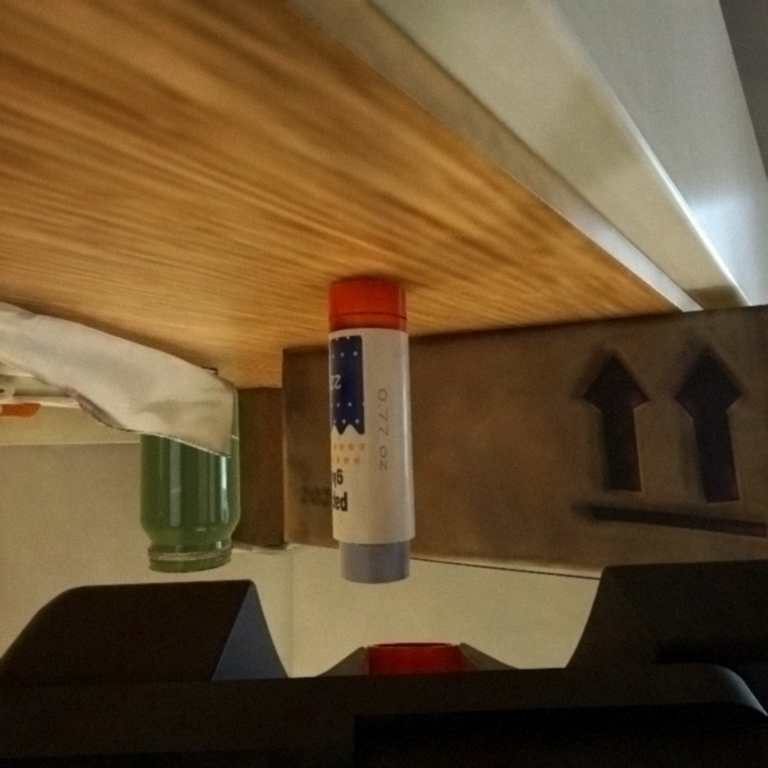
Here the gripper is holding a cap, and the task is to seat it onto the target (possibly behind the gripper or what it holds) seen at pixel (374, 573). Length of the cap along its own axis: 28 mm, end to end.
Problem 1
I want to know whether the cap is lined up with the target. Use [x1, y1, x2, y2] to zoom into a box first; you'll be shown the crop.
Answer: [310, 480, 570, 740]
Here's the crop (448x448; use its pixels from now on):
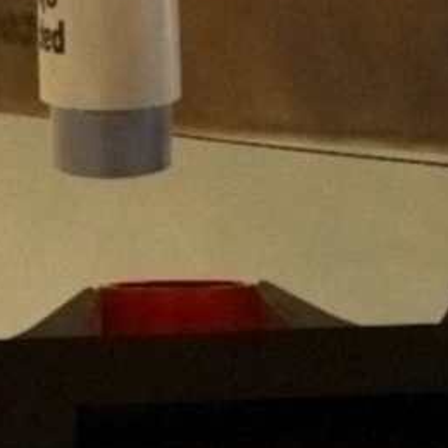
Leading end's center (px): (176, 284)
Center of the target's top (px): (111, 160)
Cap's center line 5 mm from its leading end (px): (177, 317)
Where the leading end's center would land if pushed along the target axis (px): (174, 170)
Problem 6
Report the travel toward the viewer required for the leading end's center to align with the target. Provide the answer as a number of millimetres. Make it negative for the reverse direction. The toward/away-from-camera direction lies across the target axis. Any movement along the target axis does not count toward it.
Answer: -6.5
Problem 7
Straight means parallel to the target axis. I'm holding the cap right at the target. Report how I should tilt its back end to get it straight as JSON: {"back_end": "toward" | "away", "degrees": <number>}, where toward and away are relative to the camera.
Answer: {"back_end": "away", "degrees": 19}
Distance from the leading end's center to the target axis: 12.7 mm
